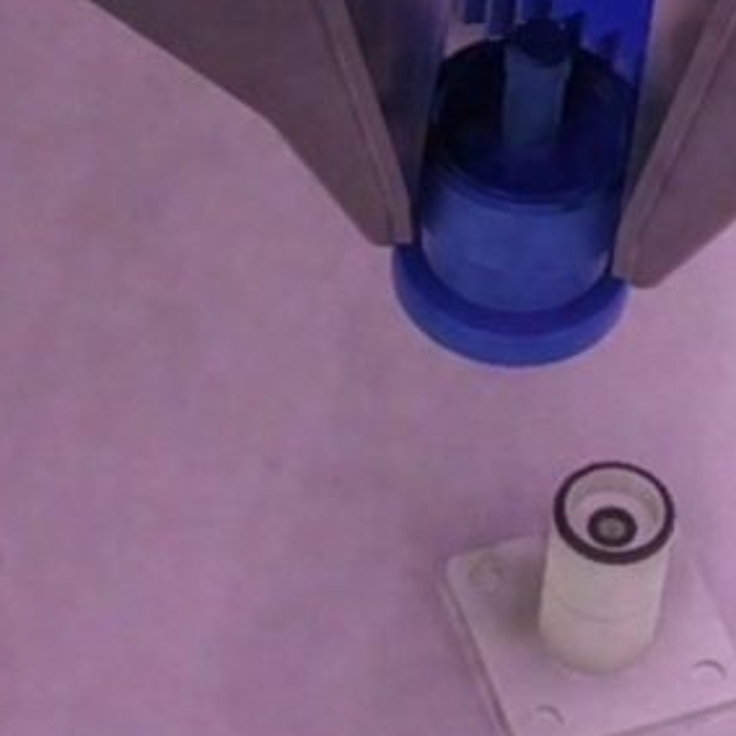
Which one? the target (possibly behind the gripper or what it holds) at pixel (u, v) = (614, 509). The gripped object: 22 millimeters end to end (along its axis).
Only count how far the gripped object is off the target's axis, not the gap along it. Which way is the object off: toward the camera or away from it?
Toward the camera, 6.5 mm.
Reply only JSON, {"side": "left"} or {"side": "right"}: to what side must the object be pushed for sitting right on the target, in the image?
{"side": "right"}
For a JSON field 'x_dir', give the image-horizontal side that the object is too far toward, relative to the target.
left
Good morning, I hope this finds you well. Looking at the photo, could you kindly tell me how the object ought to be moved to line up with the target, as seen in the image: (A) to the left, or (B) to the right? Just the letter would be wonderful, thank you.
B
